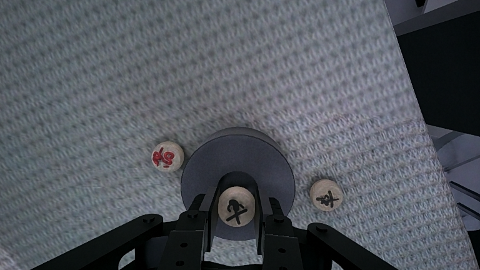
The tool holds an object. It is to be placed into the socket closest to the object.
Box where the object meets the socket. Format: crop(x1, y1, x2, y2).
crop(170, 150, 270, 250)
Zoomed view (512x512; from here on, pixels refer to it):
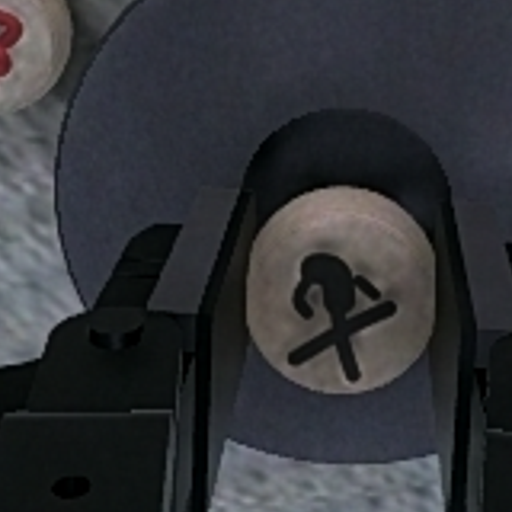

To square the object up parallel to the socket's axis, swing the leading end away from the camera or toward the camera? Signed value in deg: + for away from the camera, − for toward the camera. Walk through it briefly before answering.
If it were straight, the object would be seen about 29° from end-on
It's seen about 24° from end-on
Its rear end leans 29 - 24 = 5° toward the camera, so its leading end points away from the camera
Final answer: -5

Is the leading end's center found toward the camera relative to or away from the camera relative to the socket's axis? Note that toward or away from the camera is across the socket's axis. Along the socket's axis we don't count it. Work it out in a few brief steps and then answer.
Leading end at [342, 270], socket at [345, 208]
Gap along the axis ≈ 11.5 mm
Pushed straight in, it lands at [346, 229]
Its miss has a component of 20.9 px away from the camera
Scale that way ≈ 6.56 px/mm
Offset = 20.9 / 6.56 = 3.2 mm
Final answer: away

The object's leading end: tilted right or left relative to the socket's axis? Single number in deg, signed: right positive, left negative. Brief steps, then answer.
Leading end at [342, 270]
10 mm back along its center line: [340, 305]
If it were straight, that would be at [339, 310]
The difference has a component of 0.9 px right
At about 8.11 px/mm, that's 0.9 / 8.11 = 0.1 mm
Its rear end leans asin(0.1 / 10) = 1° that way, so its leading end points left
Final answer: -1
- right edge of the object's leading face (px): [433, 279]
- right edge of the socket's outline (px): [451, 219]
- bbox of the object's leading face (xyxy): [252, 183, 433, 354]
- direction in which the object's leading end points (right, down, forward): [0.02, -0.14, 0.99]
